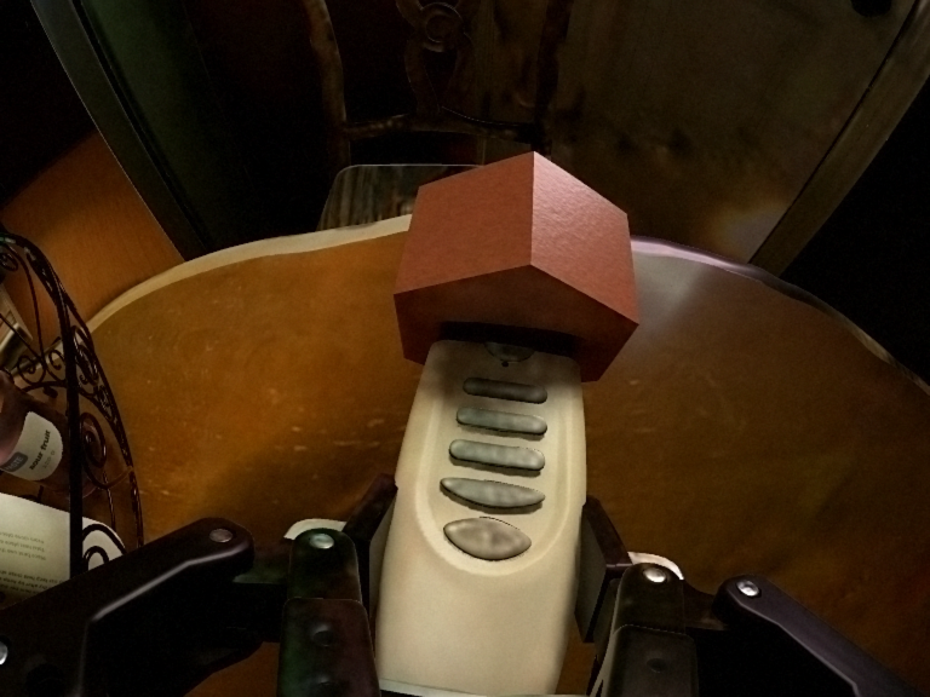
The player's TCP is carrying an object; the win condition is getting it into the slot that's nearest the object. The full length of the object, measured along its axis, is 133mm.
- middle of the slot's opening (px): [509, 344]
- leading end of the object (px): [503, 364]
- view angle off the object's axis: 50 degrees
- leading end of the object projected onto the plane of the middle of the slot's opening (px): [505, 346]
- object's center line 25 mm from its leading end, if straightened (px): [497, 437]
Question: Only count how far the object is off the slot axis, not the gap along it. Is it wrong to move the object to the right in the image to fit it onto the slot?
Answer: No
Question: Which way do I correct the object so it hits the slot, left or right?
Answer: right
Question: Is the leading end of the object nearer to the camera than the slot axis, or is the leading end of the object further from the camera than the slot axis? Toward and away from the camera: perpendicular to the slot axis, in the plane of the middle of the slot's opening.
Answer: further
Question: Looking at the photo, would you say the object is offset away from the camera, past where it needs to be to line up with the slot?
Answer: Yes
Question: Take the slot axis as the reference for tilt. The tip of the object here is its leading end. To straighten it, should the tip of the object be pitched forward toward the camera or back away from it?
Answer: The tip should be pitched forward toward the camera.
